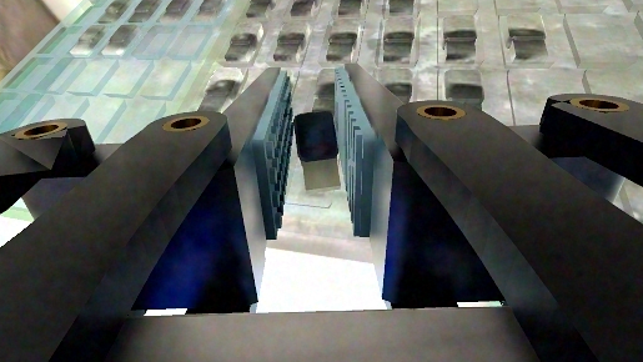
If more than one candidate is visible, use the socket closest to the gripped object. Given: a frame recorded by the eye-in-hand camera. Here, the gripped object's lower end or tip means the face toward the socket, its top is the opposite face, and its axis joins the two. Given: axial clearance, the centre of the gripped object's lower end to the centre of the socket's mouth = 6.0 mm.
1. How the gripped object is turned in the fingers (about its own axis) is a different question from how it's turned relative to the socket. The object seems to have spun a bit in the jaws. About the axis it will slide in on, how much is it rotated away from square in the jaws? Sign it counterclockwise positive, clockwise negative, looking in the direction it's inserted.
6°
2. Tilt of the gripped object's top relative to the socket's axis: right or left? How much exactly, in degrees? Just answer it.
right, 3°
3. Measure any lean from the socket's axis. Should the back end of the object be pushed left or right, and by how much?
Left, 3°
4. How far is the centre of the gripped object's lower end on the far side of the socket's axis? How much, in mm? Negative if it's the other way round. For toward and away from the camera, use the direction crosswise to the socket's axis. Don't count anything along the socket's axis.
0
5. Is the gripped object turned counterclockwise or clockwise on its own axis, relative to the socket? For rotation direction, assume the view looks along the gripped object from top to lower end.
counterclockwise
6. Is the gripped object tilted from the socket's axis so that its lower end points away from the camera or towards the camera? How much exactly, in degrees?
away, 15°
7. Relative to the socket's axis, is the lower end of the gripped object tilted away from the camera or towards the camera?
away
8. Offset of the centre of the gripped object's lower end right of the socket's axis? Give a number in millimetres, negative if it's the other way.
3
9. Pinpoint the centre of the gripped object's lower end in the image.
(317, 154)
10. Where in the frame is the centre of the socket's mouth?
(313, 164)
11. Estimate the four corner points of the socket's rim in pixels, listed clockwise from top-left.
(298, 128), (345, 131), (331, 207), (278, 201)
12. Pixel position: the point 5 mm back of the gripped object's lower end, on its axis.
(317, 149)
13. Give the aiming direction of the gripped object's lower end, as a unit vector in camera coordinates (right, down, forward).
[0.06, 0.32, 0.95]
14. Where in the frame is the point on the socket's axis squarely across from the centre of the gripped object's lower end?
(310, 155)
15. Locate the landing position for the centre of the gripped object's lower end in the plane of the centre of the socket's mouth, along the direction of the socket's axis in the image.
(320, 164)
